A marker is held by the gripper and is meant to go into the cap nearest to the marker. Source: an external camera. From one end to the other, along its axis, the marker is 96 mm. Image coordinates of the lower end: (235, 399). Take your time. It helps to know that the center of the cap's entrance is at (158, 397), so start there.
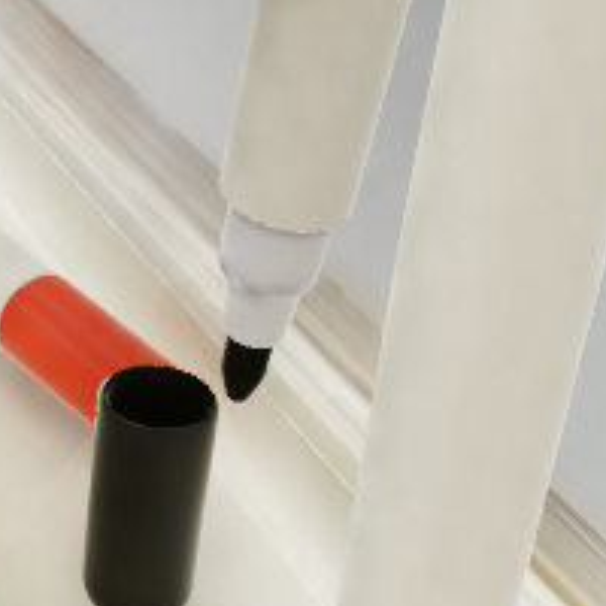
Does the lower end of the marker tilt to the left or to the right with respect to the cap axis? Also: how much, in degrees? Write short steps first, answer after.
Lower end at (235, 399)
30 mm back along its center line: (311, 88)
If it were straight, that would be at (272, 80)
The difference has a component of 40.1 px to the right
At about 13.19 px/mm, that's 40.1 / 13.19 = 3.0 mm
Its back end leans asin(3.0 / 30) = 6° that way, so its lower end points to the left
Answer: Left, 6 degrees
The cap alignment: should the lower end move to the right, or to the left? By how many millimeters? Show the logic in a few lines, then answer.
Lower end at (235, 399), cap at (158, 397)
Gap along the axis ≈ 2.6 mm
Pushed straight in, it lands at (233, 424)
Its miss has a component of 76.5 px to the right
Scale that way ≈ 11.62 px/mm
Offset = 76.5 / 11.62 = 6.6 mm
Answer: Left, 6.6 mm
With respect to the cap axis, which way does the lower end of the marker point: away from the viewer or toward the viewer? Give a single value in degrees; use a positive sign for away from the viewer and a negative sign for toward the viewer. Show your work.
If it were straight, the marker would be seen about 56° from end-on
It's seen about 55° from end-on
Its back end leans 56 - 55 = 1° toward the viewer, so its lower end points away from the viewer
Answer: 1
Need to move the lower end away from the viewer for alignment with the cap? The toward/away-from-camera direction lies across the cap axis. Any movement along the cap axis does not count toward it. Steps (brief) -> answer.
Lower end at (235, 399), cap at (158, 397)
Gap along the axis ≈ 2.6 mm
Pushed straight in, it lands at (233, 424)
Its miss has a component of 18.9 px toward the viewer
Scale that way ≈ 6.54 px/mm
Offset = 18.9 / 6.54 = 2.9 mm
Answer: Yes
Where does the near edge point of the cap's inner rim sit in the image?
(155, 426)
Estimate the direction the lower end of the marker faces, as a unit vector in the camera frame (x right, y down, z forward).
[-0.10, 0.84, 0.54]
